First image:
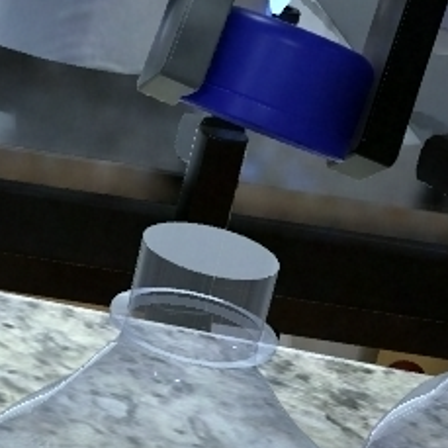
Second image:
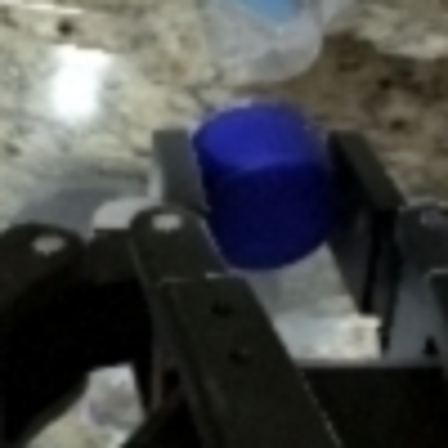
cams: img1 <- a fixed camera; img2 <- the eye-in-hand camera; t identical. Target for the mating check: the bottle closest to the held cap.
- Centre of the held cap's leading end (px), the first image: (259, 131)
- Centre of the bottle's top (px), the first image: (211, 250)
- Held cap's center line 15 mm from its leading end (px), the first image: (290, 49)
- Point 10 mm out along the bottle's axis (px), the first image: (224, 198)
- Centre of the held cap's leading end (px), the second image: (253, 164)
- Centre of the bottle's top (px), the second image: (262, 42)
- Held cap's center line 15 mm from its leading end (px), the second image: (262, 211)
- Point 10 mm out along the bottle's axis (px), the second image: (258, 76)
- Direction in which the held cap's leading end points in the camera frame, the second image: [-0.06, -0.62, 0.78]
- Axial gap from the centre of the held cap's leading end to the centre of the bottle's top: 2.64 cm
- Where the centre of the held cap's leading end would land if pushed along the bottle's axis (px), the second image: (263, 72)
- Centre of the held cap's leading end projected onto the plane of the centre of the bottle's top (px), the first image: (223, 270)
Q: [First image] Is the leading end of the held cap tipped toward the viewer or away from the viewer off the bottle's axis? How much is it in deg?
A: Toward, 19°
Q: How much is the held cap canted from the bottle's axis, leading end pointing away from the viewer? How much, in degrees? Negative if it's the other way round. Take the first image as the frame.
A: -19
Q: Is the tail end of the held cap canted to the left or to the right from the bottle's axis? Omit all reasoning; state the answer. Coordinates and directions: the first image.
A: Right
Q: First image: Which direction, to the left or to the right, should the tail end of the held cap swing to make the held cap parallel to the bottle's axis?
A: Left
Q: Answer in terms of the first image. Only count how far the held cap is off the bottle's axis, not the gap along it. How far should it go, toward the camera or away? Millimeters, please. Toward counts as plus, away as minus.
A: -8.7 mm
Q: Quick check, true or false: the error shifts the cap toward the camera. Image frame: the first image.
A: True
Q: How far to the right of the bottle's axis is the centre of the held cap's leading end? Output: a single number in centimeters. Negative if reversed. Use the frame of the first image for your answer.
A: 0.30
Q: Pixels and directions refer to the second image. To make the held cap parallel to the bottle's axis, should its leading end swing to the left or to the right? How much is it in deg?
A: Right, 11°
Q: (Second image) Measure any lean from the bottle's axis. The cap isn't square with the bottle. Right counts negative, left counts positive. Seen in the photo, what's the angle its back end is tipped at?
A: -11°
